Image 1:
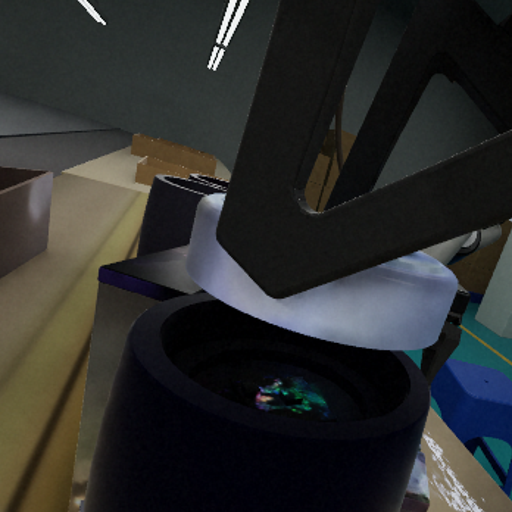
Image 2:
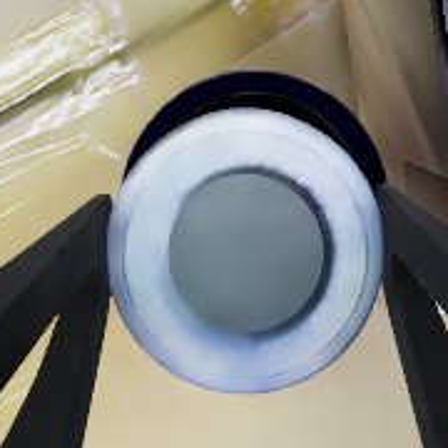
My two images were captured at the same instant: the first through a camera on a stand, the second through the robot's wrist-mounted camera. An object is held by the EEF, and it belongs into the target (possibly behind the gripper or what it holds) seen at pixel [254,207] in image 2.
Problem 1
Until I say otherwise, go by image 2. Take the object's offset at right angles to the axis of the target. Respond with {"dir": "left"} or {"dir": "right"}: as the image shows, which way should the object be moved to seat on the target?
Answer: {"dir": "right"}

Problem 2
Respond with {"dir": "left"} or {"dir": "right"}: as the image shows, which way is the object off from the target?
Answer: {"dir": "left"}

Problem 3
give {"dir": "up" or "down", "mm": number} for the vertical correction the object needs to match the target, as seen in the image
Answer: {"dir": "up", "mm": 2.7}

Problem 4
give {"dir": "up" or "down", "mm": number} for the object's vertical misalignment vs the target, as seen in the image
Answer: {"dir": "down", "mm": 2.7}

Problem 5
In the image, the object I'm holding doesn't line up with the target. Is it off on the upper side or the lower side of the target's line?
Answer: lower
